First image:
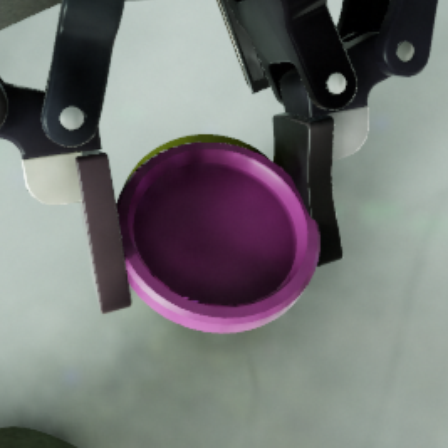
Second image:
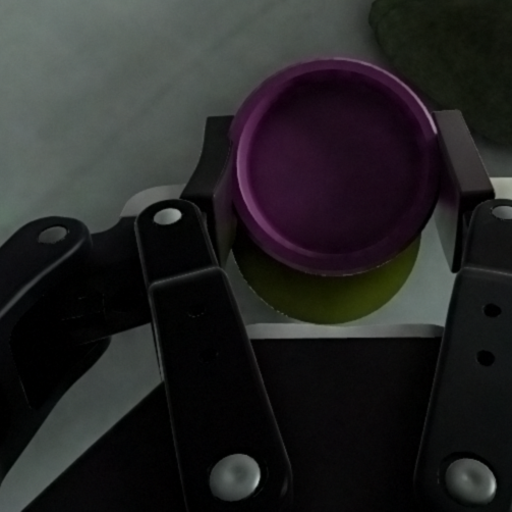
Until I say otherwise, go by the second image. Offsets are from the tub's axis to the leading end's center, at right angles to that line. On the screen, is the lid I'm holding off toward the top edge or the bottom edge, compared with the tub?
top
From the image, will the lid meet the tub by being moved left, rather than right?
Yes
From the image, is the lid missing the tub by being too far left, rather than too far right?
No
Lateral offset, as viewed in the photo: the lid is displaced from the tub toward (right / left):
Right
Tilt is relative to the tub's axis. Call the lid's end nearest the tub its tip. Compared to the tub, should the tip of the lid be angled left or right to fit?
Left.
